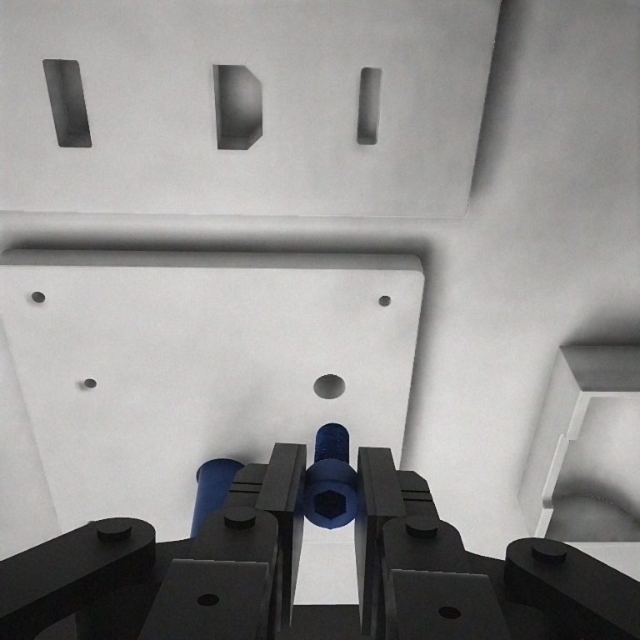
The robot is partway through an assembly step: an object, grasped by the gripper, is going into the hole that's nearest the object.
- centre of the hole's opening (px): [329, 387]
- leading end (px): [332, 436]
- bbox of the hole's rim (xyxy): [313, 375, 345, 399]
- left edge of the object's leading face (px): [316, 436]
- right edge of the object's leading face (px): [349, 435]
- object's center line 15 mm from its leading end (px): [331, 469]
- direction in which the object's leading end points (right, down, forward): [0.04, -0.36, 0.93]
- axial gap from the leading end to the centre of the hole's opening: 27 mm
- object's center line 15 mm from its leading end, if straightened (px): [335, 482]
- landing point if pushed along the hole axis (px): [329, 368]
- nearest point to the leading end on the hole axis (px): [333, 455]
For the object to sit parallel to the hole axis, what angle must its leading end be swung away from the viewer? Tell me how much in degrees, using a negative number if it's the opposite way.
-14
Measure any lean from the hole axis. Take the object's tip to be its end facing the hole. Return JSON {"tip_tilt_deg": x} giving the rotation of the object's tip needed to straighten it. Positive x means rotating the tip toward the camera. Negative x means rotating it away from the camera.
{"tip_tilt_deg": 14}
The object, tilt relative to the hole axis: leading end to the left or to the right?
right
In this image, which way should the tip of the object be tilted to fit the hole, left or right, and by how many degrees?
Left, 3 degrees
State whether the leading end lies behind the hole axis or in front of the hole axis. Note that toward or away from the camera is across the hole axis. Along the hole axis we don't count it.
in front
